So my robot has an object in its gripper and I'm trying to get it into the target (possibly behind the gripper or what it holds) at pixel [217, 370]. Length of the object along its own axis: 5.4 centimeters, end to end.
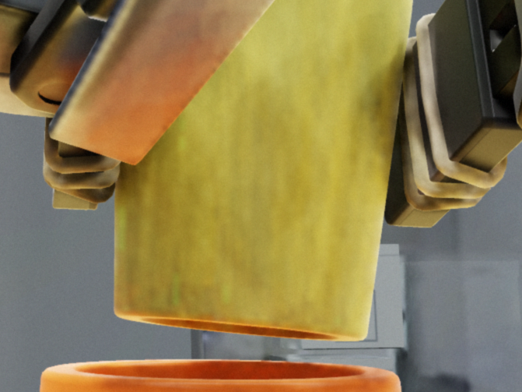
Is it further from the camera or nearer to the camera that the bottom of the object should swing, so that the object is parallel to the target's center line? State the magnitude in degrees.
4.0° further
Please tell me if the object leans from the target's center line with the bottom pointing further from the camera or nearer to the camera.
nearer
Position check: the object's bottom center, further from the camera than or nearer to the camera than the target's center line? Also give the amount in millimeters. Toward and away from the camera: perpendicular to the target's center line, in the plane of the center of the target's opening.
4.3 mm further
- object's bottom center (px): x=237, y=329
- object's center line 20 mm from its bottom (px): x=247, y=193
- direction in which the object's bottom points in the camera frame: [-0.10, 0.97, -0.20]
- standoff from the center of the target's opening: 5.5 mm
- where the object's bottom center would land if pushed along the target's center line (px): x=238, y=368
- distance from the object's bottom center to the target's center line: 5.3 mm
